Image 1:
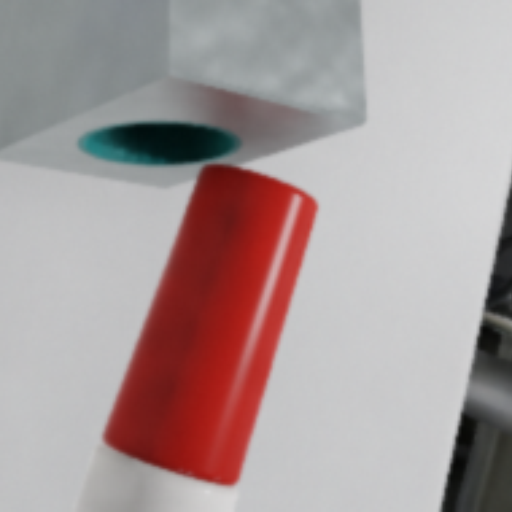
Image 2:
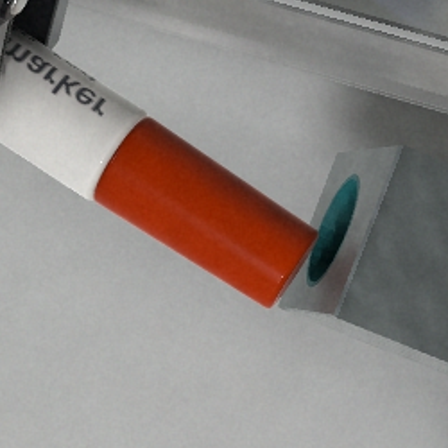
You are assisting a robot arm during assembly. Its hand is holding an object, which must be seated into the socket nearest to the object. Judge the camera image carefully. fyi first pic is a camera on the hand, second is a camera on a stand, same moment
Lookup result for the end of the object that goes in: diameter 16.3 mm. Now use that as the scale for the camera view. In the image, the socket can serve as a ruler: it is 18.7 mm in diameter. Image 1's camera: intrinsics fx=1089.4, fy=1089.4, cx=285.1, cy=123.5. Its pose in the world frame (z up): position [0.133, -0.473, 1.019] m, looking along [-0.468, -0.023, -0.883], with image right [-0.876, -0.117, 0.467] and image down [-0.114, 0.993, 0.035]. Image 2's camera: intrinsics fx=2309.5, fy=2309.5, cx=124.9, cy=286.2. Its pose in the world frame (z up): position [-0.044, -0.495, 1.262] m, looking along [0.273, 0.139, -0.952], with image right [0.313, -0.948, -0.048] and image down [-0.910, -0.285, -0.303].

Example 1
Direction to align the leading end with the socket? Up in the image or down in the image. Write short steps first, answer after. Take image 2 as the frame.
Leading end at (295, 271), socket at (332, 230)
Gap along the axis ≈ 5.3 mm
Pushed straight in, it lands at (324, 283)
Its miss has a component of 52.2 px down in the image
Scale that way ≈ 5.98 px/mm
Offset = 52.2 / 5.98 = 8.7 mm
Answer: Up
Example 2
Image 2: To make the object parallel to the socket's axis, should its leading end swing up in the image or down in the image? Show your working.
Leading end at (295, 271)
50 mm back along its center line: (45, 109)
If it were straight, that would be at (15, 158)
The difference has a component of 57.7 px up in the image
At about 6.08 px/mm, that's 57.7 / 6.08 = 9.5 mm
Its back end leans asin(9.5 / 50) = 11° that way, so its leading end points down in the image
Answer: Up
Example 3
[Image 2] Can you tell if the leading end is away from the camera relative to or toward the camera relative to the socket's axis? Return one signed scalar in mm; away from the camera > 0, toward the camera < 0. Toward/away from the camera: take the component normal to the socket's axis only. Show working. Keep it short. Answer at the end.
Image 2: leading end at (295, 271), socket at (332, 230)
Image 1: leading end at (260, 183), socket at (160, 145)
Let g be the gap along the axis, d the offset away from image 2's camera, and s the offset downward in image 2
s ≈ 8.7 mm
In image 2 it looks 3.1 mm out along the axis: 0.97 g + 0.23 d = 3.1
In image 1 it looks 12.5 mm across the axis (right is positive): -0.66 d + 0.75 s = 12.5
Solving: g = 5.3 mm, d = -9.1 mm
Answer: -9.1
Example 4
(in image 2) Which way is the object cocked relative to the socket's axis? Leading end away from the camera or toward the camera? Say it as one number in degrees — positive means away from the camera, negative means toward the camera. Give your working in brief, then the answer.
If it were straight, the object would be seen about 77° from end-on
It's seen about 93° from end-on
Its back end leans 93 - 77 = 16° away from the camera, so its leading end points toward the camera
Answer: -16
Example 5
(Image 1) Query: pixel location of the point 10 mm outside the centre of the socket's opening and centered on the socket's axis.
(160, 223)
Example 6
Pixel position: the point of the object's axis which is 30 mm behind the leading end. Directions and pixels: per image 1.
(182, 421)
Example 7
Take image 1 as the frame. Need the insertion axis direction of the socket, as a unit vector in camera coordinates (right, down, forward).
[-0.03, -0.96, 0.29]
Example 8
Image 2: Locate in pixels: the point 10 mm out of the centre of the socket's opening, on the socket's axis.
(279, 208)
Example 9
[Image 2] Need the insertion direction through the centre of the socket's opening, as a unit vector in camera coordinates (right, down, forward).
[0.92, 0.36, 0.16]
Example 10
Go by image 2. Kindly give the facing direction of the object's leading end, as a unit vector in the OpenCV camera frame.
[0.83, 0.55, -0.12]
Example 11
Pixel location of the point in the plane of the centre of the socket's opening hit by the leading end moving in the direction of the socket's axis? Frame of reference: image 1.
(259, 142)
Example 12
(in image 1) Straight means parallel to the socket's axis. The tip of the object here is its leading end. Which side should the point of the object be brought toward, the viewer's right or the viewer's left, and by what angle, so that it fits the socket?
The viewer's left, 19°
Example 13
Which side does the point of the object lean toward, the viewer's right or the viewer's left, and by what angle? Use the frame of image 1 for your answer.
The viewer's right, 19°
